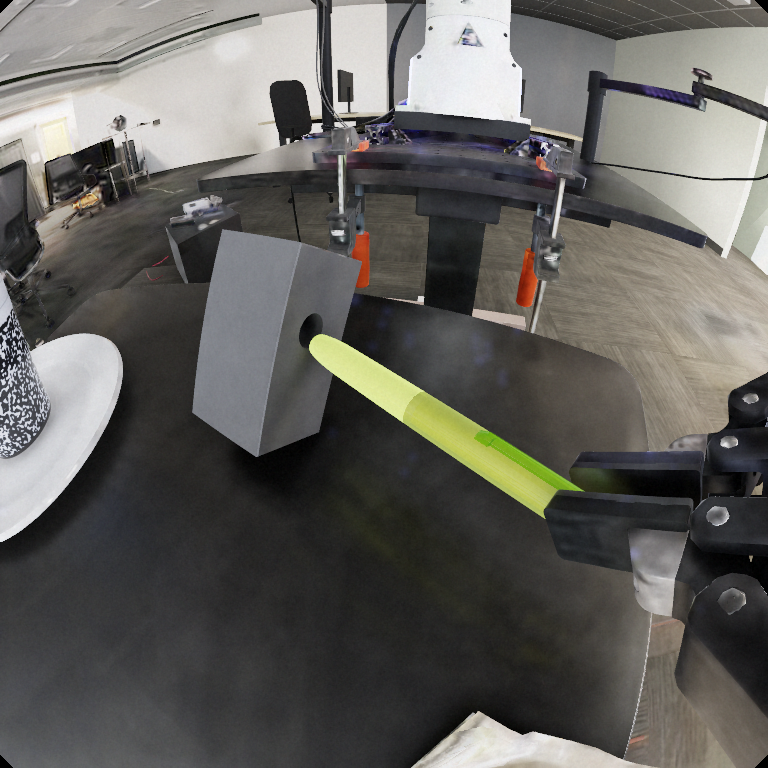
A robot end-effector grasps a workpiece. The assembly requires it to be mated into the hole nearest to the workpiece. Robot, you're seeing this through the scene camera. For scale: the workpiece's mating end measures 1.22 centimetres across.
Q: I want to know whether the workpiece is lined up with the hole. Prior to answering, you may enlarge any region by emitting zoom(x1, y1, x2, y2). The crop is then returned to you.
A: zoom(280, 230, 440, 390)
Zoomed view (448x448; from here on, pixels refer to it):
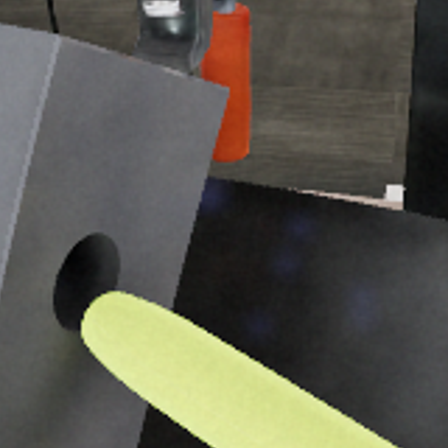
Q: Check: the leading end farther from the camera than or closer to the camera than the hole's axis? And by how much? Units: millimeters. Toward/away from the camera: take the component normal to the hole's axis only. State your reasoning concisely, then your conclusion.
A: Leading end at (103, 318), hole at (87, 282)
Gap along the axis ≈ 2.1 mm
Pushed straight in, it lands at (91, 313)
Its miss has a component of 15.2 px farther from the camera
Scale that way ≈ 3.96 px/mm
Offset = 15.2 / 3.96 = 3.8 mm
=> 3.8 mm farther
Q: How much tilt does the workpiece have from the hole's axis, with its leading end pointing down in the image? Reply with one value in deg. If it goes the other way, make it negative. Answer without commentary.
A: -9
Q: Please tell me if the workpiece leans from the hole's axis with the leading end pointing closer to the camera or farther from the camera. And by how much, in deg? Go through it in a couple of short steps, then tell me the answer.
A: If it were straight, the workpiece would be seen about 56° from end-on
It's seen about 48° from end-on
Its tail end leans 56 - 48 = 8° closer to the camera, so its leading end points farther from the camera
=> 8° farther
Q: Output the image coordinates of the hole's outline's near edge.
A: (58, 271)
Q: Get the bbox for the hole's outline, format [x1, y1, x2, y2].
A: [53, 232, 119, 332]
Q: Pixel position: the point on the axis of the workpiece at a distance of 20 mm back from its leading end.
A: (197, 380)
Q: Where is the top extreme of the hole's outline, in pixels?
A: (106, 234)
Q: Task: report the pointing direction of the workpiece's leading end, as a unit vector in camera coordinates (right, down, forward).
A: [-0.73, -0.47, 0.50]
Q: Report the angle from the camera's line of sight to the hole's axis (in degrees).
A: 55
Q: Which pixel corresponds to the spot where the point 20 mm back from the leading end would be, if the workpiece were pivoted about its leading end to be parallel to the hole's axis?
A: (218, 363)
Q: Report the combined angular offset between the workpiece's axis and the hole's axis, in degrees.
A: 13
